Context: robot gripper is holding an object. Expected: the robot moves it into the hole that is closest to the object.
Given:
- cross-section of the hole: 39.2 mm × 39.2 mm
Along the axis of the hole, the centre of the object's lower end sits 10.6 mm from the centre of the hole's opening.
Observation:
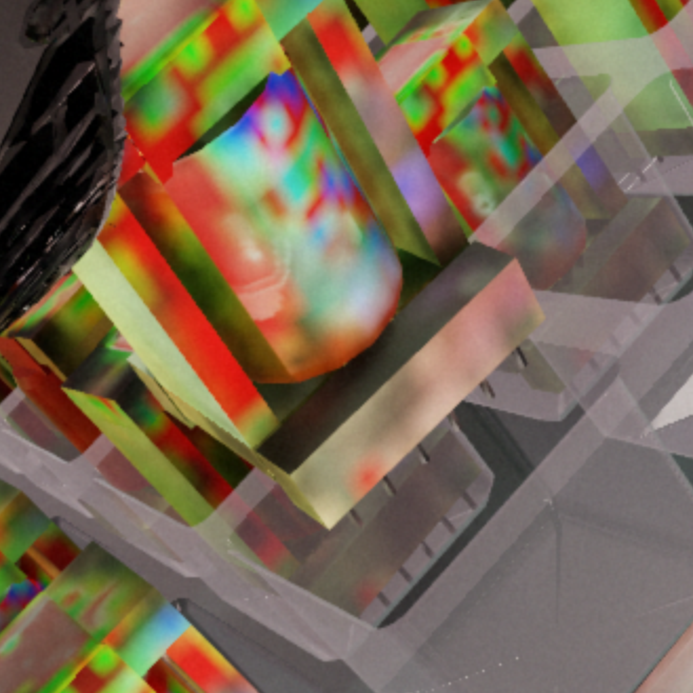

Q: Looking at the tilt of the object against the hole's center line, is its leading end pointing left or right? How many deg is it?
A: Left, 5 deg
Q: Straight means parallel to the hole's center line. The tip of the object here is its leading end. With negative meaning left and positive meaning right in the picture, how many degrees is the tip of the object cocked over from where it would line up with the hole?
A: -5°
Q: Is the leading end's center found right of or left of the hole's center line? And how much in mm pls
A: 0 mm
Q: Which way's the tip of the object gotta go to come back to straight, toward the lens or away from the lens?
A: Toward
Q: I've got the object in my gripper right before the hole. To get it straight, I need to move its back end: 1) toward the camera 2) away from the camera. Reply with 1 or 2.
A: 2
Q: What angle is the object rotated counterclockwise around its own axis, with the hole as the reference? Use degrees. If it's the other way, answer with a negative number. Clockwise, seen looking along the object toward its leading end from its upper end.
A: -4
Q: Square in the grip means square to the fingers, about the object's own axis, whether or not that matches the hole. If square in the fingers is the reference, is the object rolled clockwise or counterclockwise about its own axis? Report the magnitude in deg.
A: Clockwise, 5 deg
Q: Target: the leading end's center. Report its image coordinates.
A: (360, 396)
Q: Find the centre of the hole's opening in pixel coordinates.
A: (407, 461)
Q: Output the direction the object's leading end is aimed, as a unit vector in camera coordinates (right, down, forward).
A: [0.49, 0.59, 0.64]
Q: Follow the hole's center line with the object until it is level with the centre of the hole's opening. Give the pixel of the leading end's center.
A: (410, 458)
